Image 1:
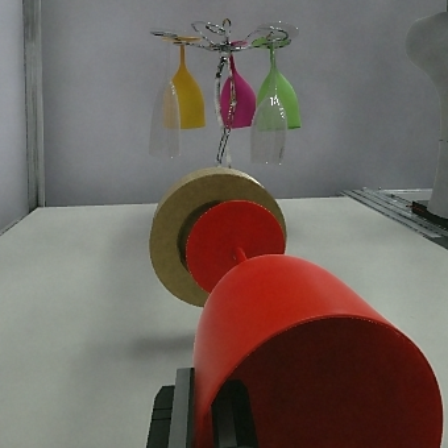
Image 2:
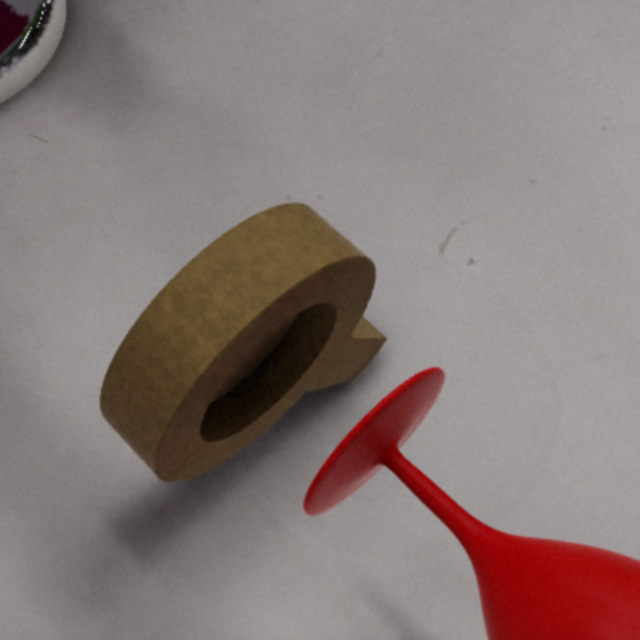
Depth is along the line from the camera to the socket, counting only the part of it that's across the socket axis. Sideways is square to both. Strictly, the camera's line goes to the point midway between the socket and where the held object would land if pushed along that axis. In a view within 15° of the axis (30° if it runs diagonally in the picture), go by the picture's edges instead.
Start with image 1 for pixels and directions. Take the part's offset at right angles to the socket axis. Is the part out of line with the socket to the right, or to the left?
right
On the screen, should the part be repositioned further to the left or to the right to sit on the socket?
It should be repositioned further to the left.
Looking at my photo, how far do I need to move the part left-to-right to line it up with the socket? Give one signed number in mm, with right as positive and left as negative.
-10.0 mm
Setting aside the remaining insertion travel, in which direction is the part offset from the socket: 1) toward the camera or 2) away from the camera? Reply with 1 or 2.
1
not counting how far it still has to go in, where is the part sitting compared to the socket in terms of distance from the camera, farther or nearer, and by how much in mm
nearer, 10.3 mm
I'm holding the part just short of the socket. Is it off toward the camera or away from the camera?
It's off toward the camera.
